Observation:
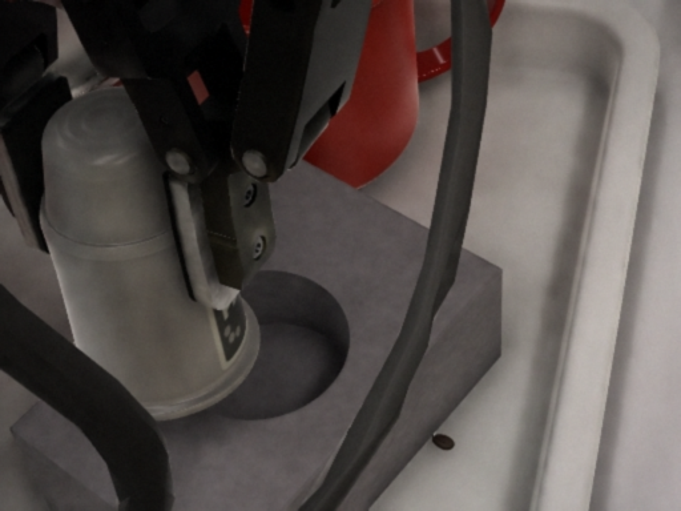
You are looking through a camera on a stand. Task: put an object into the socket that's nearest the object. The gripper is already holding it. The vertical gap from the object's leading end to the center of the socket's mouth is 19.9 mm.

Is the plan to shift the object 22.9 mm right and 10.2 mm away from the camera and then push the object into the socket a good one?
No. Swing the object's rear end 8° towards the camera, pivoting on its leading end. Then make that move, and slide it straight in.
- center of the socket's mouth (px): x=258, y=342
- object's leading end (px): x=166, y=351
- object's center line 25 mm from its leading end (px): x=147, y=277
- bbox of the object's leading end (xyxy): [73, 285, 260, 423]
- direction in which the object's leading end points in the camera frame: [0.10, 0.74, 0.67]
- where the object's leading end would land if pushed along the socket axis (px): x=180, y=396
